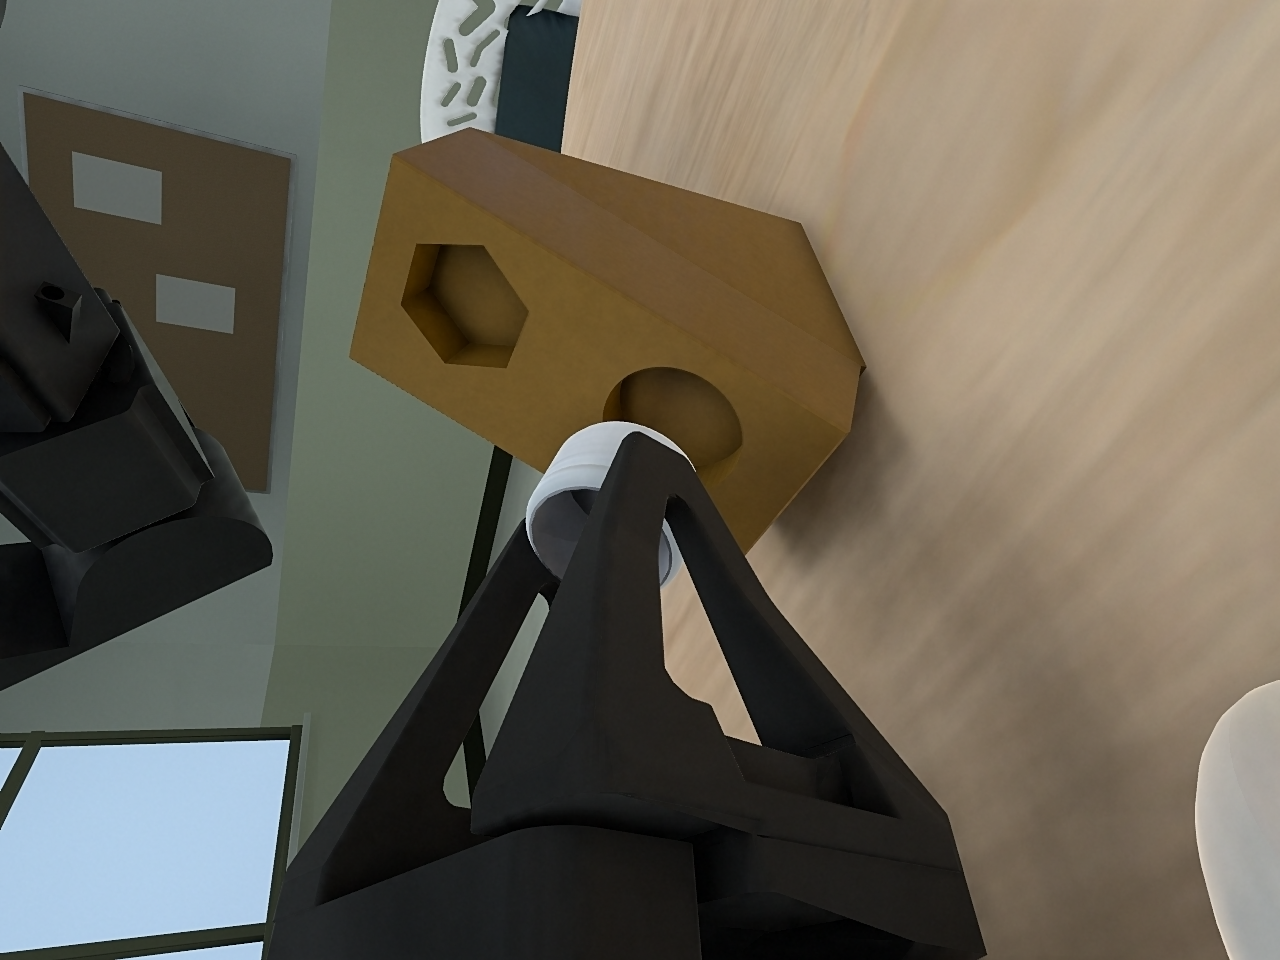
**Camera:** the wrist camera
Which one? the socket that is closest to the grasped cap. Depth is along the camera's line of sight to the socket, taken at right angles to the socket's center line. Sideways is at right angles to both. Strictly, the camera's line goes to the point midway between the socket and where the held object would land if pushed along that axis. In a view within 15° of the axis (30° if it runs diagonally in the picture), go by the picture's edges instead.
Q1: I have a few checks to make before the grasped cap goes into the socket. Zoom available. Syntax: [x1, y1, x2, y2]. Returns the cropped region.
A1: [490, 270, 800, 580]
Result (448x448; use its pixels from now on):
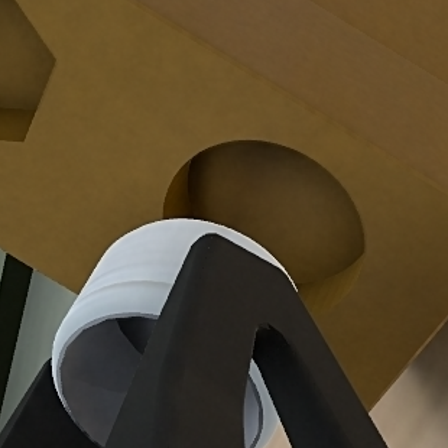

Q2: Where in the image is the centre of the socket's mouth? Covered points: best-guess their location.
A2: [261, 236]

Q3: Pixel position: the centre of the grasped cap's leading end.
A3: [202, 305]

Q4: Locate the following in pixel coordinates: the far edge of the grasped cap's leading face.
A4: [165, 371]

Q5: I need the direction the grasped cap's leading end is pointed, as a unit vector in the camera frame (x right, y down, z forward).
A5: [0.26, -0.58, 0.77]

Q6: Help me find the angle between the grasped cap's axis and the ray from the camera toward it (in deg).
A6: 40°

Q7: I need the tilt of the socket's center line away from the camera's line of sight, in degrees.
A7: 34°

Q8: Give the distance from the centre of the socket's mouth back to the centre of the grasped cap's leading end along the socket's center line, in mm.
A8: 23.6 mm

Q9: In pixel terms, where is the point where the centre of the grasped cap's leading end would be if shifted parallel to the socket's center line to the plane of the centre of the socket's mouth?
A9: [246, 227]

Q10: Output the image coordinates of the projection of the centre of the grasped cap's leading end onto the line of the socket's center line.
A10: [217, 314]

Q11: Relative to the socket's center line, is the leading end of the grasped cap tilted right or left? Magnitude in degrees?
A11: Left, 3°

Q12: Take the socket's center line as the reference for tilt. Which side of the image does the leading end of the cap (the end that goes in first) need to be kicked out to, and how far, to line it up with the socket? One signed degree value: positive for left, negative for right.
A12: -3°

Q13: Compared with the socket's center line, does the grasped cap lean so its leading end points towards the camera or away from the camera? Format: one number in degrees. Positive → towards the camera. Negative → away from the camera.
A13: 1

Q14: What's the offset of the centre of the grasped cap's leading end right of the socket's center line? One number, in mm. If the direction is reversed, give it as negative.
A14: -2.8
